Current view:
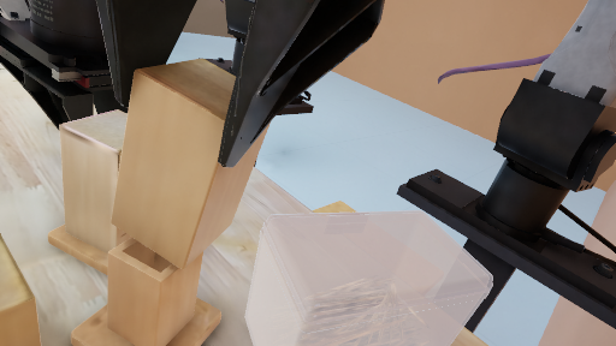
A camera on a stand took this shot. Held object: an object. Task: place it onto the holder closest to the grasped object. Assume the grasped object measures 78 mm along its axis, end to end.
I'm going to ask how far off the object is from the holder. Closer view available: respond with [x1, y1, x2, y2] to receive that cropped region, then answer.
[30, 0, 350, 320]
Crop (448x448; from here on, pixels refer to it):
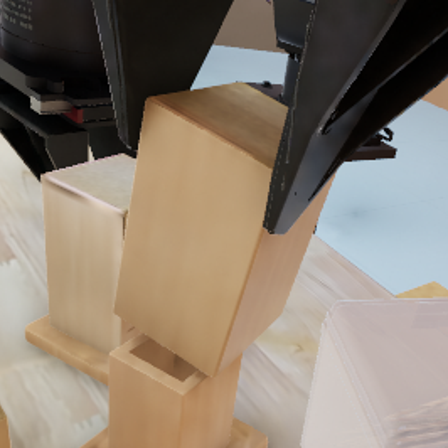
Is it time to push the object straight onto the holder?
Not yet. Tilt the object's top 6 degrees left and 7 degrees away from the camera, pivoting on its lower end. Twist it 3 degrees clockwise, as seen from its top. Shift the object 7 mm left and 12 mm toward the camera. Then slide it straight on.
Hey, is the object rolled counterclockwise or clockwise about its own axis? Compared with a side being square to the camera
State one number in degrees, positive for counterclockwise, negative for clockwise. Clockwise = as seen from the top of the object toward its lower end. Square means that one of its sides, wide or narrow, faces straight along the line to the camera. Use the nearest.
-28
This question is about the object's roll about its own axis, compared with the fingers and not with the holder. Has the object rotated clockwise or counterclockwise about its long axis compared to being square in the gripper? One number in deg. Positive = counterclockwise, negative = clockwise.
0
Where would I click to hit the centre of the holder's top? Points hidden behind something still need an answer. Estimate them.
(179, 349)
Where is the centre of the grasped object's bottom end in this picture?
(204, 313)
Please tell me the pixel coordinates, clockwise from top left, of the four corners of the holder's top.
(106, 352), (176, 310), (245, 345), (184, 396)
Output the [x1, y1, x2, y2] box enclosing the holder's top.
[106, 310, 245, 396]
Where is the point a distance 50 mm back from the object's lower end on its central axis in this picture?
(235, 199)
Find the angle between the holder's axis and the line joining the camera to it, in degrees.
49 degrees
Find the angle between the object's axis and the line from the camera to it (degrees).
46 degrees
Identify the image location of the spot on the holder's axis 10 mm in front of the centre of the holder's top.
(181, 326)
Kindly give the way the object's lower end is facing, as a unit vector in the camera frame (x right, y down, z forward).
[-0.38, 0.78, 0.49]
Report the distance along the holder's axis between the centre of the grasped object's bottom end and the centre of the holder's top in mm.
7 mm
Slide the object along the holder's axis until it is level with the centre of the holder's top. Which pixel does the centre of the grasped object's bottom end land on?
(202, 328)
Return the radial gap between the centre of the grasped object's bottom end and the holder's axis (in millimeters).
14 mm
